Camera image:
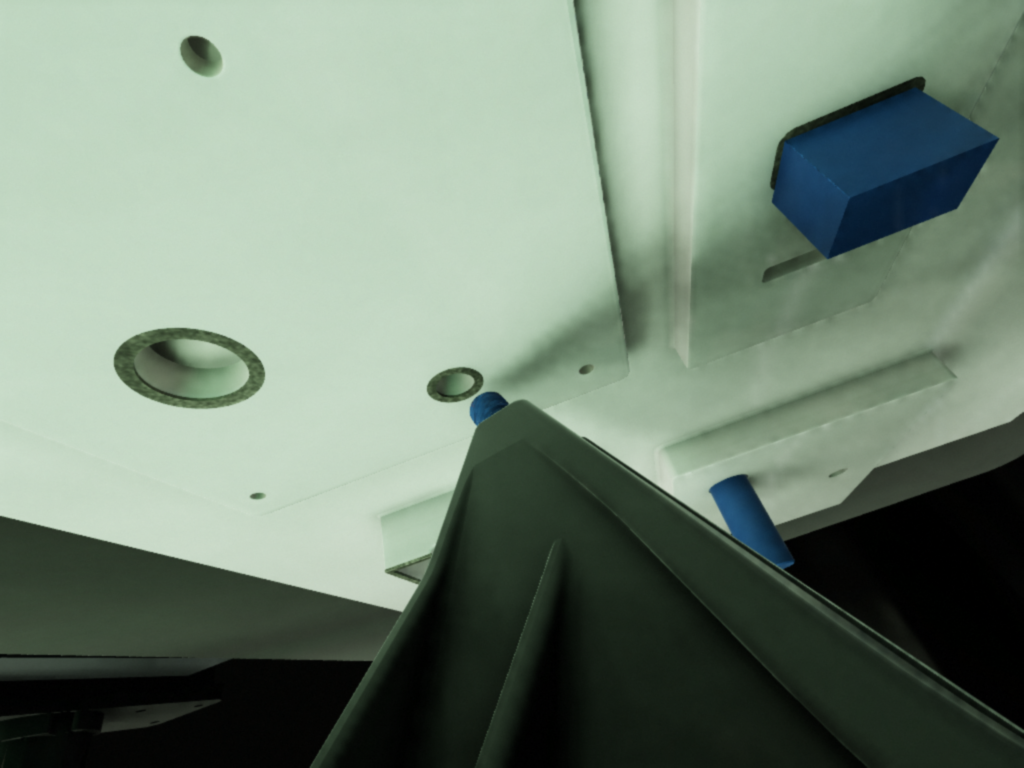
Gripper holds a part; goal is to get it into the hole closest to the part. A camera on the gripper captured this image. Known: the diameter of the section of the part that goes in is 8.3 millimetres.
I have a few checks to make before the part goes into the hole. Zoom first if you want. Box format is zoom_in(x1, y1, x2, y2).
zoom_in(410, 320, 550, 460)
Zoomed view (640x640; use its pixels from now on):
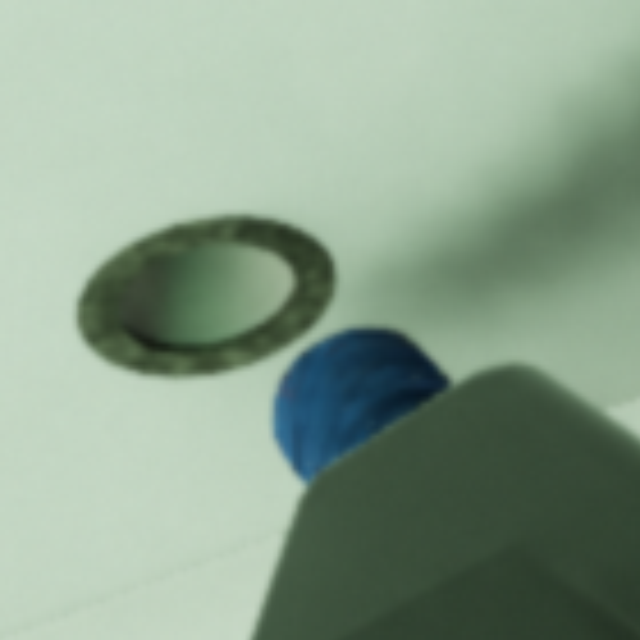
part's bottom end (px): (352, 403)
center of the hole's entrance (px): (208, 301)
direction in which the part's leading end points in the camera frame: [-0.34, -0.31, 0.89]
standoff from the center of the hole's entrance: 0.8 cm
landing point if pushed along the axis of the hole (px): (319, 276)
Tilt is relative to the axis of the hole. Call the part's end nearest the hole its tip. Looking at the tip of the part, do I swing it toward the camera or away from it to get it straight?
Toward
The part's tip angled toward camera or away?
away
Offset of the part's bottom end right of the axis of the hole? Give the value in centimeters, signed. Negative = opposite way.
0.6
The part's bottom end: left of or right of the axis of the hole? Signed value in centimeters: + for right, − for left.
0.6
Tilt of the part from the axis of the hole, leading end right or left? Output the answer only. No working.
left
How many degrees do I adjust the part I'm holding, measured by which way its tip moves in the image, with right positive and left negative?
10°
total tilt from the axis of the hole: 34°
